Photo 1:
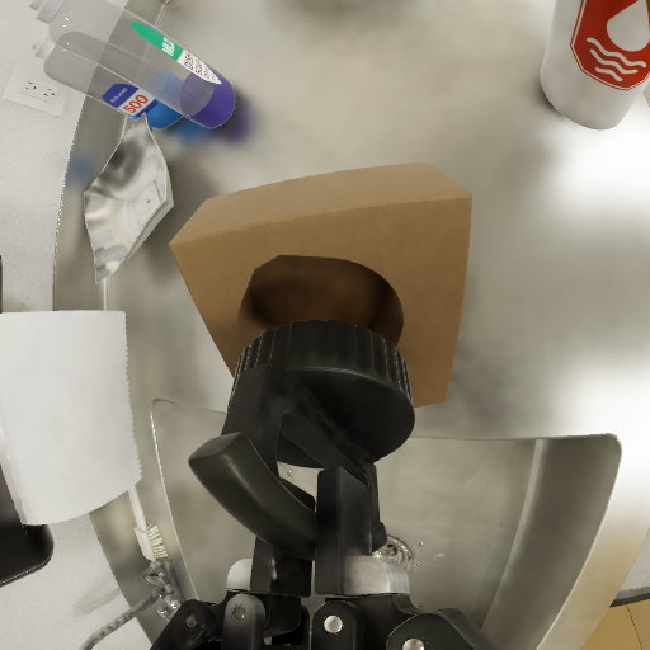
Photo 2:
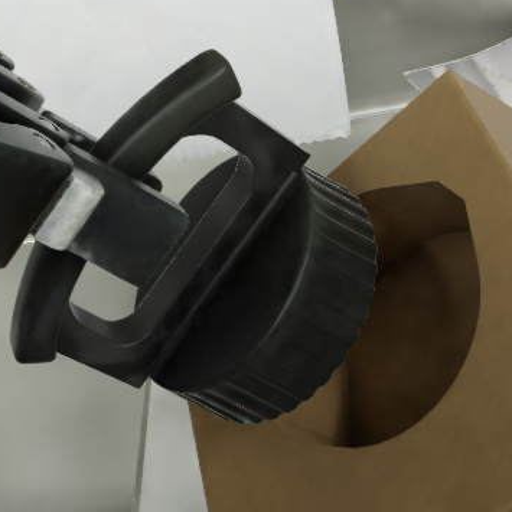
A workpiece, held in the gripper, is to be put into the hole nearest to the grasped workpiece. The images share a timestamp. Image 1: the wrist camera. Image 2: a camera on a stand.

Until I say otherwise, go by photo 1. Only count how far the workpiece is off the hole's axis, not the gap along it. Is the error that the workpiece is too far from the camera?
Yes
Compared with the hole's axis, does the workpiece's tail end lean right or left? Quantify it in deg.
Left, 4°
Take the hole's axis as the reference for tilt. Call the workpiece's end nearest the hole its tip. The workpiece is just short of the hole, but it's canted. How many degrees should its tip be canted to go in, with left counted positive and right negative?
+4°
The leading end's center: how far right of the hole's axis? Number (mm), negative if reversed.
0
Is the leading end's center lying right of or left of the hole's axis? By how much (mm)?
0 mm
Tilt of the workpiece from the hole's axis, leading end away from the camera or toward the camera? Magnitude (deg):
0°
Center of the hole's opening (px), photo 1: [321, 331]
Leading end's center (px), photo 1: [322, 385]
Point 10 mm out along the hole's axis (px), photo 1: [322, 347]
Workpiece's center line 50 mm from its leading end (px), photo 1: [315, 506]
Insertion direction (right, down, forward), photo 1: [-0.03, -0.65, 0.76]
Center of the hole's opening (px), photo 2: [362, 311]
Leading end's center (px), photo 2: [275, 297]
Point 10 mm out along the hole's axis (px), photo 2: [335, 298]
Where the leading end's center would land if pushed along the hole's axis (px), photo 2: [335, 325]
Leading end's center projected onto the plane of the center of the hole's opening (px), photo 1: [320, 347]
